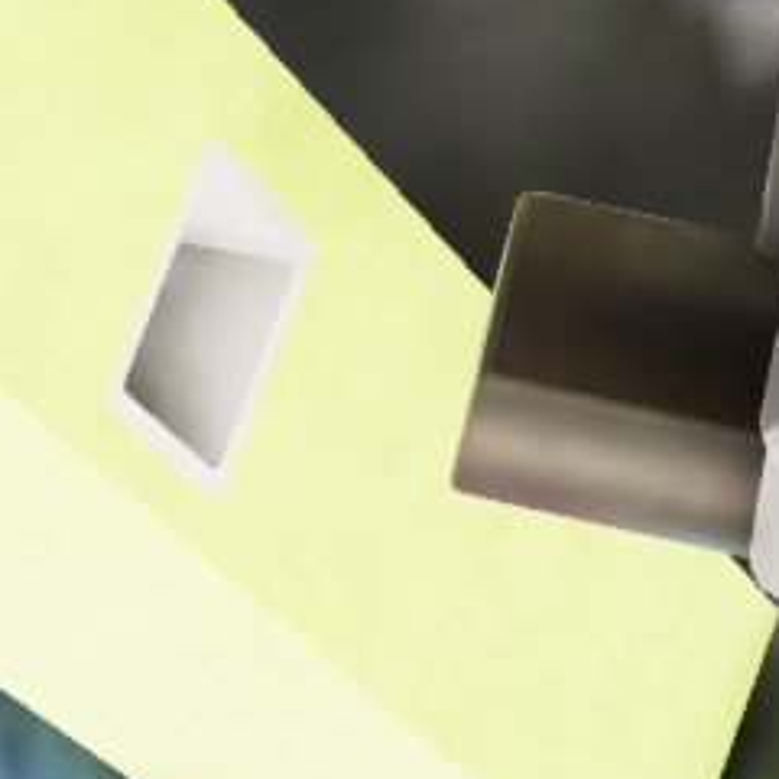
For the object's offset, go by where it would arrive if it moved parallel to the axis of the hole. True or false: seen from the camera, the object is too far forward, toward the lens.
True
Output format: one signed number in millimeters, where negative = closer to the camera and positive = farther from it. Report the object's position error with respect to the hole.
-3.5
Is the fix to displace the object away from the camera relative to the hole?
Yes
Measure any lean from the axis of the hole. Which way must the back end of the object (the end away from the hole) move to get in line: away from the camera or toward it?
Toward it
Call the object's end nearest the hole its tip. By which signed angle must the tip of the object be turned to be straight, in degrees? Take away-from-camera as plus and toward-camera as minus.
+27°
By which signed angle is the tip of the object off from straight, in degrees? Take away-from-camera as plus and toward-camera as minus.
-27°
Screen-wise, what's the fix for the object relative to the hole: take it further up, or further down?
Take it further down on the screen.
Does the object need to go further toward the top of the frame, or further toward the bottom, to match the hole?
Further toward the bottom
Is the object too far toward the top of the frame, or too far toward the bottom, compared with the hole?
Too far toward the top
